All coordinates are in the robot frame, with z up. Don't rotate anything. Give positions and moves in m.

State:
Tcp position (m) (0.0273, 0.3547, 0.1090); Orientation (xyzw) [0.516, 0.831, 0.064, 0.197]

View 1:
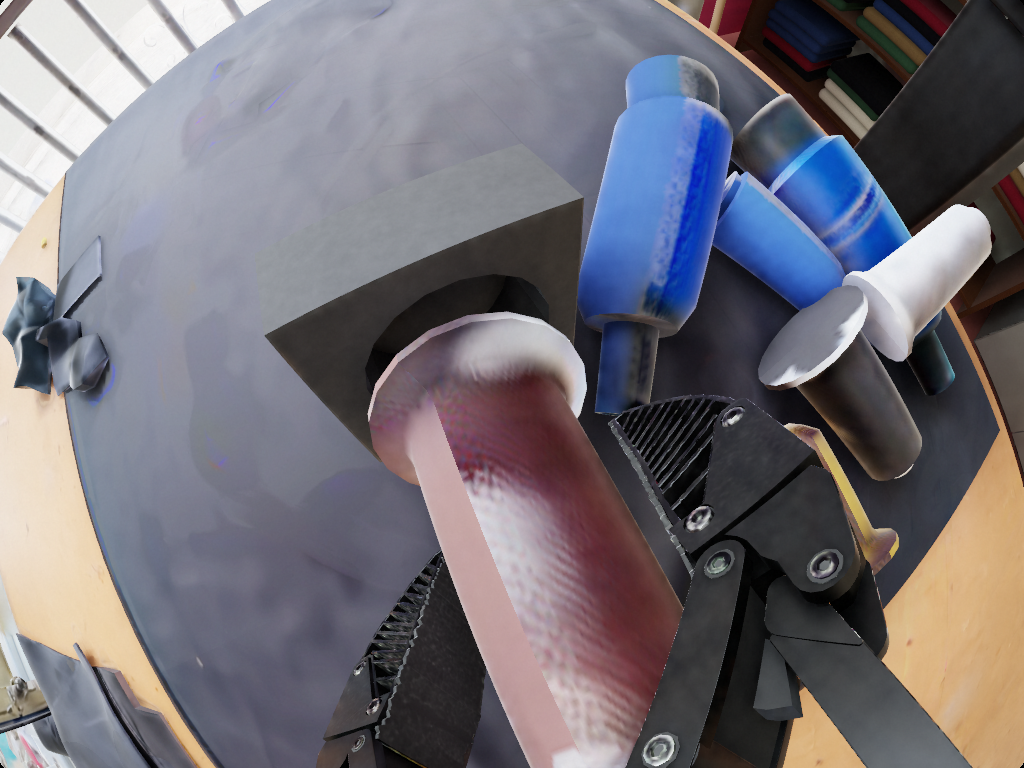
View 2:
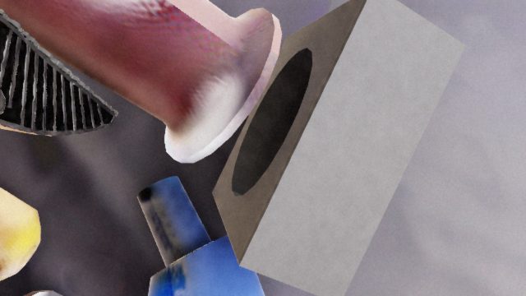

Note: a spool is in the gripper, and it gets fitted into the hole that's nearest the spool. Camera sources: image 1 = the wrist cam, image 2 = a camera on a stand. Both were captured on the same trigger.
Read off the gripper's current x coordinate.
0.0273 m
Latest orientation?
[0.516, 0.831, 0.064, 0.197]
